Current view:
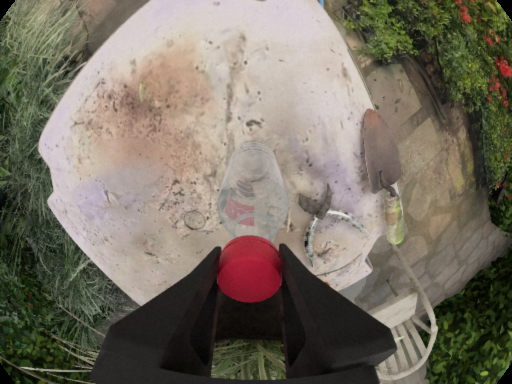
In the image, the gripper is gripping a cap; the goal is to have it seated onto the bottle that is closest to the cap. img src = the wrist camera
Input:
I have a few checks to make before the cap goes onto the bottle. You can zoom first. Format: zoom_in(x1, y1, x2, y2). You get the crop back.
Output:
zoom_in(170, 160, 320, 310)
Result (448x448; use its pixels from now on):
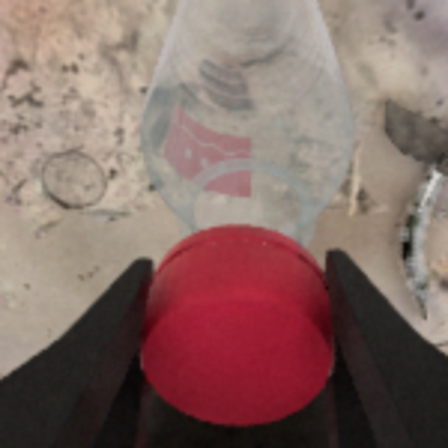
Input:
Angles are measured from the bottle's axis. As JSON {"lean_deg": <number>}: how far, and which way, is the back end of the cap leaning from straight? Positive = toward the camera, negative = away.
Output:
{"lean_deg": 5}
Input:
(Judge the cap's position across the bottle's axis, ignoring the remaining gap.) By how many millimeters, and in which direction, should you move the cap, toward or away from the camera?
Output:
9.3 mm away from the camera
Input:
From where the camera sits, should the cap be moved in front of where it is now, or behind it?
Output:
behind
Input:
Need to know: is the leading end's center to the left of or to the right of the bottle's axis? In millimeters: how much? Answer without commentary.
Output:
left, 1.4 mm
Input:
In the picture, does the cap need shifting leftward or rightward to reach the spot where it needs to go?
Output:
It needs shifting rightward.
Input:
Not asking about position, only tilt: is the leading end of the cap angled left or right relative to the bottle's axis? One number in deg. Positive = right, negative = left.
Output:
1
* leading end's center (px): (239, 298)
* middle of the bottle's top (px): (246, 264)
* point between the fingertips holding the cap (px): (238, 279)
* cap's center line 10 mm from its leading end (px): (237, 334)
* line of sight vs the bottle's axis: 41°
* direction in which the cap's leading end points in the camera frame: [0.00, -0.35, 0.94]
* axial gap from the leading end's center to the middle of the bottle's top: 20.4 mm
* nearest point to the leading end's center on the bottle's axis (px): (246, 333)
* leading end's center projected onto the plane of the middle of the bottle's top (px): (240, 230)
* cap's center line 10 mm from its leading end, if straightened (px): (238, 338)
